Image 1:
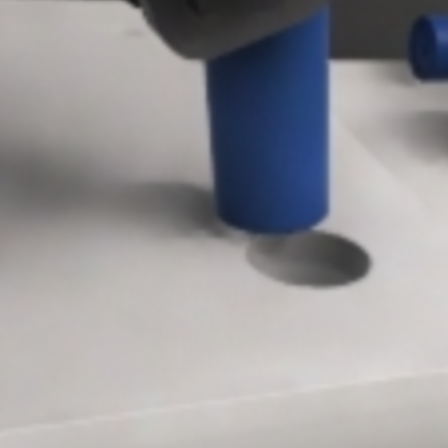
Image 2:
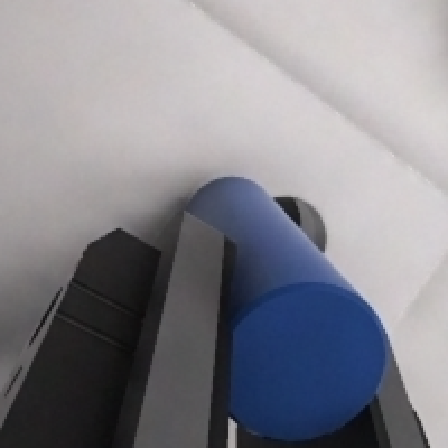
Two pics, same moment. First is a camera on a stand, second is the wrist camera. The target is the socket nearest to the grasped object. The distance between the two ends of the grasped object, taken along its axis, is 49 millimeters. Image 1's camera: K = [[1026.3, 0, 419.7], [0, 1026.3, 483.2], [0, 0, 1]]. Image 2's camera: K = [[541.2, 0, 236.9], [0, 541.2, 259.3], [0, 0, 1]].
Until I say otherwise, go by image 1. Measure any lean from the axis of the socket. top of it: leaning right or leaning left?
left

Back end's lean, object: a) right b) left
b

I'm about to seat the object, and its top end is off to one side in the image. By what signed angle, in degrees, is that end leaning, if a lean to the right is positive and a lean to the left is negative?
-6°

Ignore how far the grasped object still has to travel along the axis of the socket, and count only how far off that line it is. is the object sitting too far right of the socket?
no

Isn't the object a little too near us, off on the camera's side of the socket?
No

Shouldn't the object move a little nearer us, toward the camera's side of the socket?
Yes
